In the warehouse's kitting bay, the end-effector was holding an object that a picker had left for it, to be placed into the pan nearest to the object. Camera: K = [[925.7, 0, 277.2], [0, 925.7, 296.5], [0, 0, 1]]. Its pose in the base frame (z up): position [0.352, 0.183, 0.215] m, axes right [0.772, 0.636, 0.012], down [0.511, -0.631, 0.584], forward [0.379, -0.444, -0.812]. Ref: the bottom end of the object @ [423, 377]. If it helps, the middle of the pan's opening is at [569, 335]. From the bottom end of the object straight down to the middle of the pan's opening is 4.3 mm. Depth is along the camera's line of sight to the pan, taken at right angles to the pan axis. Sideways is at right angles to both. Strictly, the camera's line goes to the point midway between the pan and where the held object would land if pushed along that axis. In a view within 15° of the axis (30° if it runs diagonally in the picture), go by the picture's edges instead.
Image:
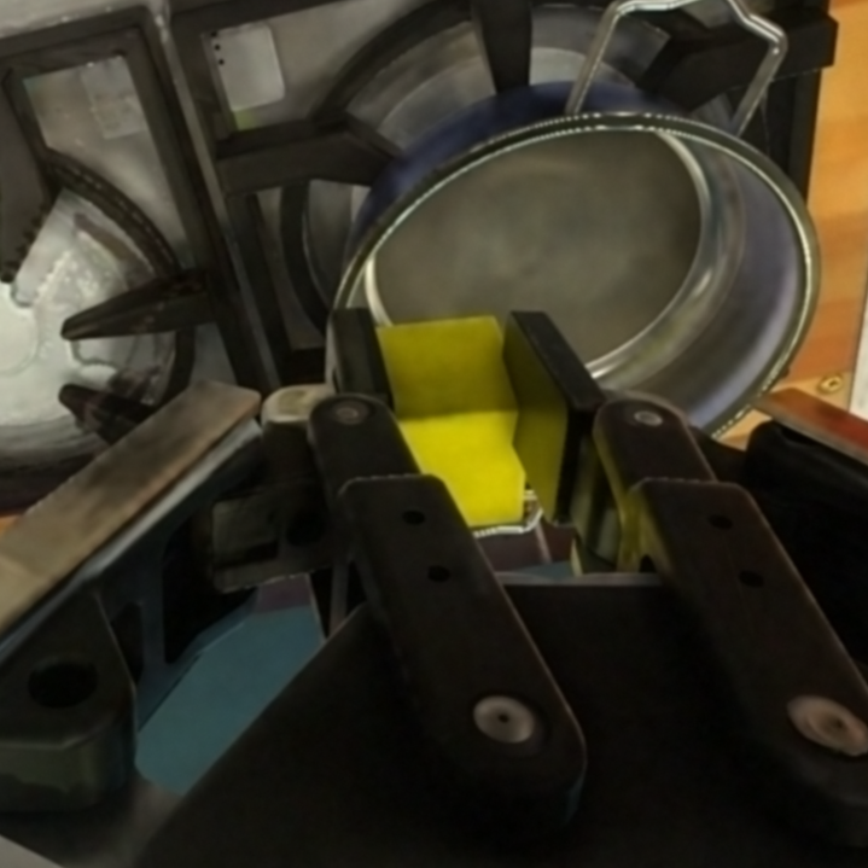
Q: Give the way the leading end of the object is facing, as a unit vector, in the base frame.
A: [0.01, -0.02, -1.00]
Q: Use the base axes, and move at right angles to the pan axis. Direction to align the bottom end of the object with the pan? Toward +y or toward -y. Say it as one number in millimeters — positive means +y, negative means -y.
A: 25.1
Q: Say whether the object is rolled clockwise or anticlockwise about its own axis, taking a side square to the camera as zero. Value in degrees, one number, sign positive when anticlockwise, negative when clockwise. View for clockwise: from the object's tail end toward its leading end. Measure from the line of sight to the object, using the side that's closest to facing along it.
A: -8
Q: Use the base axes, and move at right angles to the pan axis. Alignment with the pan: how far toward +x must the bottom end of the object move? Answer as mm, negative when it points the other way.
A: 18.7
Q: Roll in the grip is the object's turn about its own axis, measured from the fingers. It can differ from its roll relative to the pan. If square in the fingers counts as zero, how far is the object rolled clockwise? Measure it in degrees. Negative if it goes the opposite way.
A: -8
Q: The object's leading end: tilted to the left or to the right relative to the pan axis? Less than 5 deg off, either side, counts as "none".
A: none
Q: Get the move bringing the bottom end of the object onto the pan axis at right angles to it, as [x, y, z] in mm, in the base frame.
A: [18.7, 25.1, 0.0]
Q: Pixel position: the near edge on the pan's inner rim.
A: [521, 146]
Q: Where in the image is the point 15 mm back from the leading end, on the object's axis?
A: [434, 426]
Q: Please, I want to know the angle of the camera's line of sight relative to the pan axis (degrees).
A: 42
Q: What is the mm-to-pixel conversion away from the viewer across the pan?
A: 3.6
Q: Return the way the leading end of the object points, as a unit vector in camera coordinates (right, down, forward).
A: [-0.02, -0.56, 0.83]
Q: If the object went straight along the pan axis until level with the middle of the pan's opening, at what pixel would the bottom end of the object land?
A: [420, 364]
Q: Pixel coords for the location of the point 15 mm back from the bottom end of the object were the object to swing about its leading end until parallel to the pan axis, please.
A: [433, 427]
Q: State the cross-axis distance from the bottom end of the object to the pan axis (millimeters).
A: 31.3
